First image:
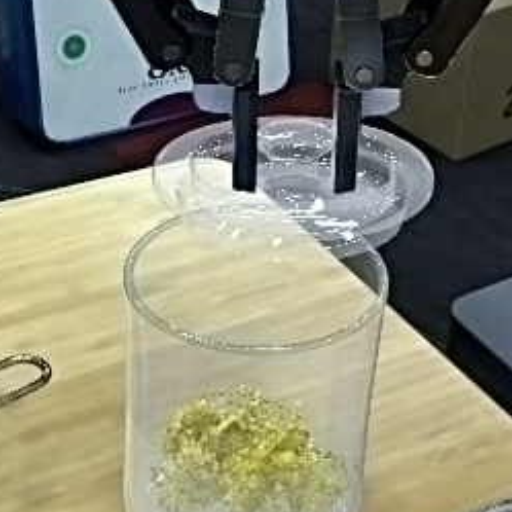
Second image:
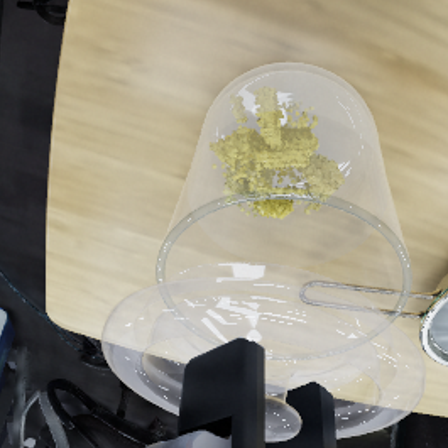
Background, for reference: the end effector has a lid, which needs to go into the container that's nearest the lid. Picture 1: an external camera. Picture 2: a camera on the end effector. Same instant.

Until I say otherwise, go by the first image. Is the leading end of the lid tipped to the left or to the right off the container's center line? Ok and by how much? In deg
Right, 2°

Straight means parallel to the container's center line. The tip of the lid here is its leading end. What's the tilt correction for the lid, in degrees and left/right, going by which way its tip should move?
2° left

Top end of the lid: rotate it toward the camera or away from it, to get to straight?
Toward

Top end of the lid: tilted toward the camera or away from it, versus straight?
Away

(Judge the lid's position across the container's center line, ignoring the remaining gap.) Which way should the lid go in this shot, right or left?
It should go left.

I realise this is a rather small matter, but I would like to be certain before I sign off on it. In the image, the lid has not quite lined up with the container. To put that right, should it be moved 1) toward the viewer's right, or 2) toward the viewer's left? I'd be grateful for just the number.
2

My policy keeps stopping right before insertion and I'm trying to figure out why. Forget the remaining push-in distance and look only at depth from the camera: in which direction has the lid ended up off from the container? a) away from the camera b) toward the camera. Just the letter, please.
b
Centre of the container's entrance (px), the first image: (257, 270)
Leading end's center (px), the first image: (292, 215)
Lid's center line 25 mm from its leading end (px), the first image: (295, 141)
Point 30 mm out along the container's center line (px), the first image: (262, 191)
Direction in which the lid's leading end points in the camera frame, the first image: [-0.06, 0.96, 0.28]
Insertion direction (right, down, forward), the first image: [-0.10, 0.91, 0.41]
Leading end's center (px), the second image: (267, 334)
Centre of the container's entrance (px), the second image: (283, 294)
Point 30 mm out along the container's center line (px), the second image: (279, 371)
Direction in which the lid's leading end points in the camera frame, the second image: [0.14, -0.76, 0.64]
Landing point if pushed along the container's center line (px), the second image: (271, 274)
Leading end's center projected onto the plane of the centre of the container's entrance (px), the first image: (288, 277)

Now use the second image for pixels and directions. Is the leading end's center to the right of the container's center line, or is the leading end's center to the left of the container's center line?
Left

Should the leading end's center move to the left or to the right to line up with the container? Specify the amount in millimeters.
Right, 4.0 mm
